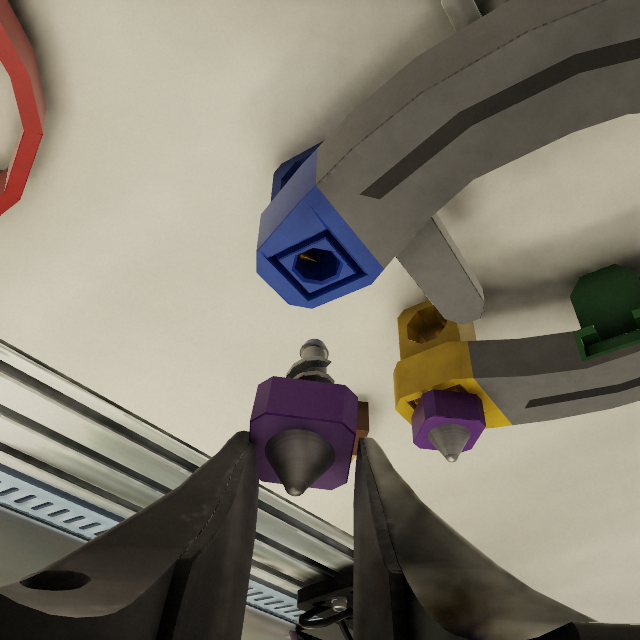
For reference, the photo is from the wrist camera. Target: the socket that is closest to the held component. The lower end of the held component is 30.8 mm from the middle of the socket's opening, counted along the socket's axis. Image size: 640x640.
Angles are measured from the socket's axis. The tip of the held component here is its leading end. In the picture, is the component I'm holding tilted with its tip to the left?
No
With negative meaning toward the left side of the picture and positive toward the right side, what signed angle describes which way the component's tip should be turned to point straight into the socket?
-4.0°
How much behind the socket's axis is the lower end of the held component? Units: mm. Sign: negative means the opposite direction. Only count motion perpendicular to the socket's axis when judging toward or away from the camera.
-3
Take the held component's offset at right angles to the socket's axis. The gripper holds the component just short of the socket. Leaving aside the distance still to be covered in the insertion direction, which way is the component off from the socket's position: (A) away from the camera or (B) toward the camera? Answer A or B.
B
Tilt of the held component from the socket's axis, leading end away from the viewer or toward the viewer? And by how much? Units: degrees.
Away, 10.8°
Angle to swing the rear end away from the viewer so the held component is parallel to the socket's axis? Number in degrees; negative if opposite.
10.8
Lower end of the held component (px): (315, 346)
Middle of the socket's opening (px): (317, 266)
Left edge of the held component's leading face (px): (302, 345)
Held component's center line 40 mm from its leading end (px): (296, 476)
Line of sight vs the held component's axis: 40.1°
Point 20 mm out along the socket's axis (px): (315, 321)
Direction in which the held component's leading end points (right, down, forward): [0.08, -0.61, 0.79]
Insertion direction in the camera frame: [0.02, -0.75, 0.66]
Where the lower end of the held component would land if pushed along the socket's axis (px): (318, 258)
